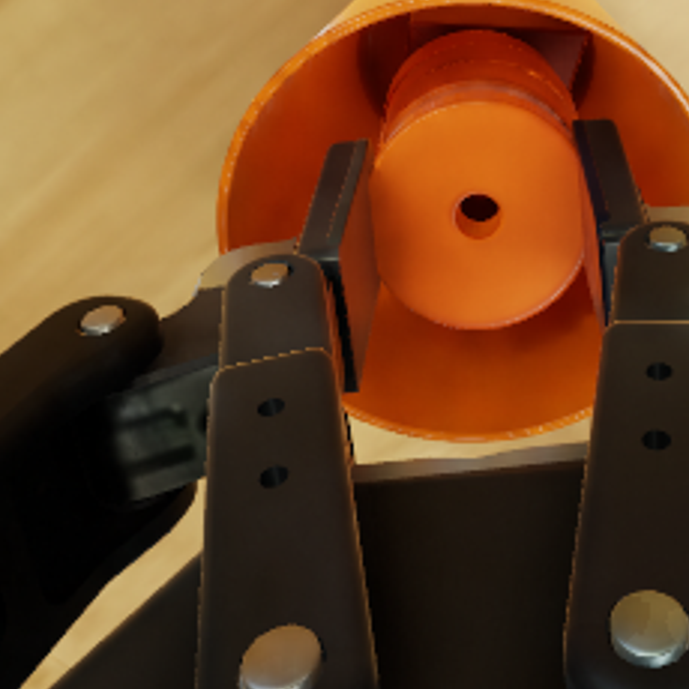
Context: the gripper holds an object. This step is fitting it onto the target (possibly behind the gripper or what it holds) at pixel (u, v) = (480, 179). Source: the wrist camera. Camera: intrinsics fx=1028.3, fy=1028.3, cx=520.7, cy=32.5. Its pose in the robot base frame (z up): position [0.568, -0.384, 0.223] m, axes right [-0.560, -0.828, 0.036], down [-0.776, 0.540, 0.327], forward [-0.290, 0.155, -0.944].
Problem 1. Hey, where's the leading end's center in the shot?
(480, 200)

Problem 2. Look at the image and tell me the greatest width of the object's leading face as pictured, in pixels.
222

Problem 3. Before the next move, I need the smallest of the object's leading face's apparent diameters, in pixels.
217

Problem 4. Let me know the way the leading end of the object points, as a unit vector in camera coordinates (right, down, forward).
[-0.03, -0.10, 0.99]

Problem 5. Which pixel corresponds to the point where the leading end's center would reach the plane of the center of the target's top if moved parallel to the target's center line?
(480, 179)

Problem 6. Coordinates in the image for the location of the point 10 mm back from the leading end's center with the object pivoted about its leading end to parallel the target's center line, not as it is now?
(480, 230)

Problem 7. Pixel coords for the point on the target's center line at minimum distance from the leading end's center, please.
(480, 200)

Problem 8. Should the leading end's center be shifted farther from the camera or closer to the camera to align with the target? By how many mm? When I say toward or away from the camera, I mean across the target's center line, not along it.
0 mm

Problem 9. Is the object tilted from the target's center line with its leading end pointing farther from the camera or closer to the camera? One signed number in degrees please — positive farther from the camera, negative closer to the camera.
13.1

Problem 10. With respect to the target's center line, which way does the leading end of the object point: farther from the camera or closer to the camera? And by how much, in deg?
13.1° farther

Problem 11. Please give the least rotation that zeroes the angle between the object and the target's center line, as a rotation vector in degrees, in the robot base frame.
[-7, -11, 0]

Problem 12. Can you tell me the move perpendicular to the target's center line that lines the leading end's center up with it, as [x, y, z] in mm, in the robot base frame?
[-0.1, 0.0, 0.0]

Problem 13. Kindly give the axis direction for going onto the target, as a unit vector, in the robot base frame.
[0.00, 0.00, -1.00]
